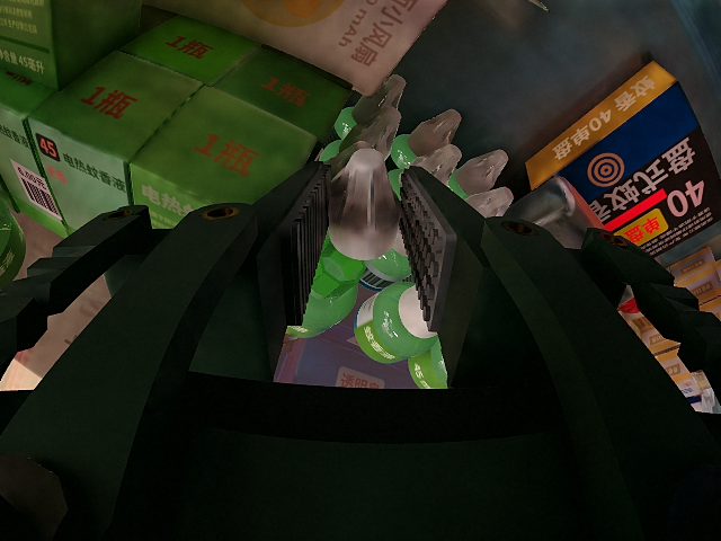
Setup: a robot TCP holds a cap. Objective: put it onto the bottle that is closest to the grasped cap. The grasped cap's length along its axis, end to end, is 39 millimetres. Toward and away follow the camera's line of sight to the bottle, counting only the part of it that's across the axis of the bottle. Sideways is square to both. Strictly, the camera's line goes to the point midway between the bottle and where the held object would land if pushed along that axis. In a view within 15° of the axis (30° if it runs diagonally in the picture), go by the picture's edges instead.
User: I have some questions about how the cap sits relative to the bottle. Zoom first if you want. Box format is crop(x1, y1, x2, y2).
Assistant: crop(270, 110, 470, 310)
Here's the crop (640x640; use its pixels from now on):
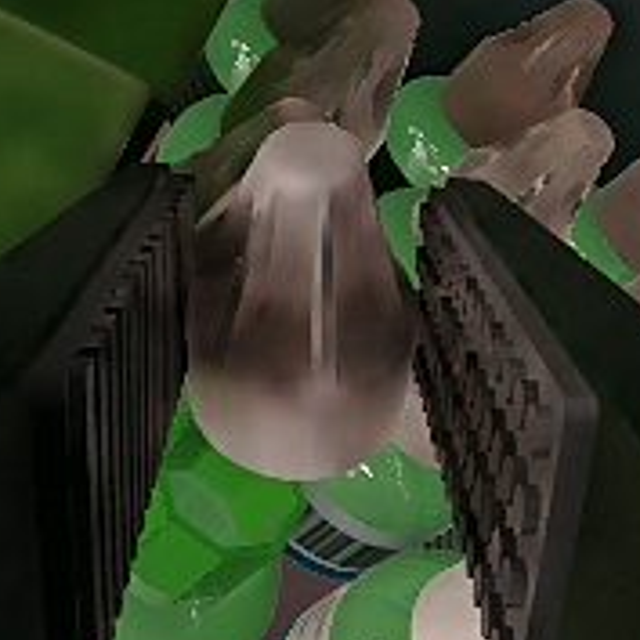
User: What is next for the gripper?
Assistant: Tilt the cap's back end 22° down in the image and 16° away from the camera, pivoting on its leading end. Move the cap 2.8 mm down in the image and 9.3 mm toward the camera. Then push it straight on.
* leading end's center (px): [298, 385]
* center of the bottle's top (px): [231, 481]
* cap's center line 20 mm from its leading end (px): [304, 280]
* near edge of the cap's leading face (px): [233, 463]
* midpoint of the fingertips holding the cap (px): [303, 273]
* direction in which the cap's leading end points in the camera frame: [-0.03, 0.46, 0.89]
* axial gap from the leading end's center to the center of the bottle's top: 11.1 mm
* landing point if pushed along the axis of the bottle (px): [257, 426]
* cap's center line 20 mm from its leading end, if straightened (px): [386, 297]
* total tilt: 27°
